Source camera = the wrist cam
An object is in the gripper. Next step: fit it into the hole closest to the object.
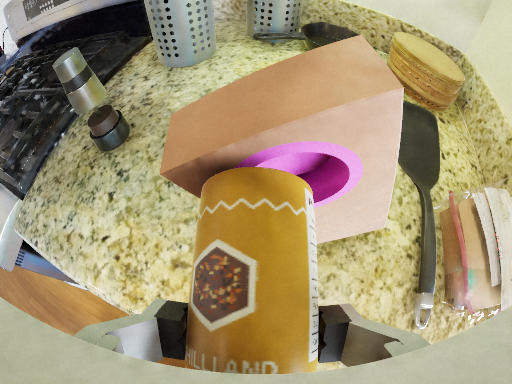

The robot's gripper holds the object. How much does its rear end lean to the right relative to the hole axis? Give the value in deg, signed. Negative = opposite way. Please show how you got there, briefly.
Leading end at (257, 196)
50 mm back along its center line: (253, 316)
If it were straight, that would be at (265, 316)
The difference has a component of 12.6 px to the left
At about 2.66 px/mm, that's 12.6 / 2.66 = 4.7 mm
Its rear end leans asin(4.7 / 50) = 5° that way, so its leading end points to the right
Answer: -5
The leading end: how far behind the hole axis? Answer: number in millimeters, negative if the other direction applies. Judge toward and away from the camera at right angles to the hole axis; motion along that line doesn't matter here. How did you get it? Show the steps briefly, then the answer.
Leading end at (257, 196), hole at (295, 185)
Gap along the axis ≈ 6.0 mm
Pushed straight in, it lands at (256, 185)
Its miss has a component of 5.7 px toward the viewer
Scale that way ≈ 1.04 px/mm
Offset = 5.7 / 1.04 = 5.5 mm
Answer: -5.5
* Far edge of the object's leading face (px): (262, 217)
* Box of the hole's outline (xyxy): [239, 152, 349, 208]
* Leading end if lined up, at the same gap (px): (297, 197)
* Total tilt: 6°
